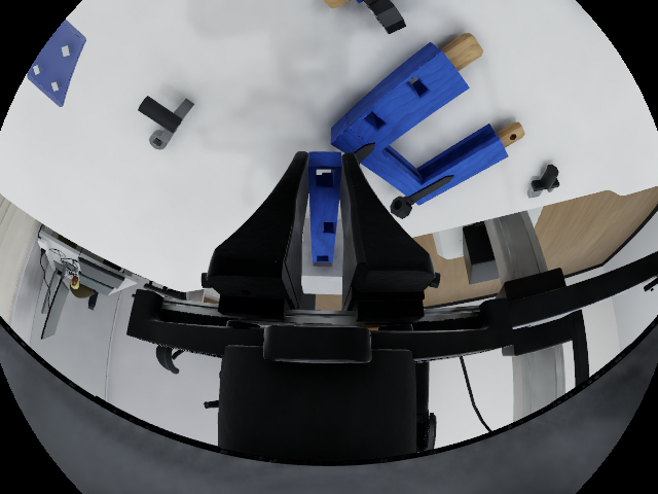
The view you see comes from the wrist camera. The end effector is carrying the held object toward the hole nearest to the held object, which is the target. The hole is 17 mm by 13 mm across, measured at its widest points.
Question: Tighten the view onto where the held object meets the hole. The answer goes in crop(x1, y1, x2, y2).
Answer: crop(250, 180, 360, 290)
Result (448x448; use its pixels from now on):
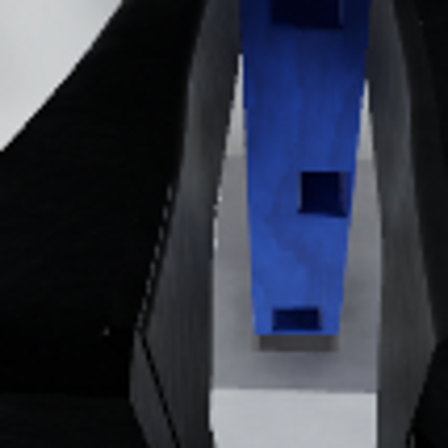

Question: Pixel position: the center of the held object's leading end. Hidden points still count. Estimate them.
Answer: (295,308)

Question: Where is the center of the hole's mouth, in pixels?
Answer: (295,321)

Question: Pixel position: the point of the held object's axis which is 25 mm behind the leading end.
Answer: (297,234)

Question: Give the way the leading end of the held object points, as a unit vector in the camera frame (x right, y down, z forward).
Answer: [-0.04, 0.53, 0.85]

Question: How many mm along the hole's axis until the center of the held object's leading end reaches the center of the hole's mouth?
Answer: 7 mm

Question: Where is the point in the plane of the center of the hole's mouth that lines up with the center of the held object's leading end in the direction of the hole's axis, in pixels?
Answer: (295,324)

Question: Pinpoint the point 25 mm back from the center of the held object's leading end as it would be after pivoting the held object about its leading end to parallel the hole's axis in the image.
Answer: (296,244)

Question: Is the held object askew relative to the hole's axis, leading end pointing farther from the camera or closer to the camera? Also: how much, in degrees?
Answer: 5° closer

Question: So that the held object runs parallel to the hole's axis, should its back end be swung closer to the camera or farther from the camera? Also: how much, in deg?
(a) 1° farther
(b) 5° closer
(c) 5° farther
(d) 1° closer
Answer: b

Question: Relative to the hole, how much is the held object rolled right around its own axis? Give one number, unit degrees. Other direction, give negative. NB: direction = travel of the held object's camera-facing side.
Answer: 3
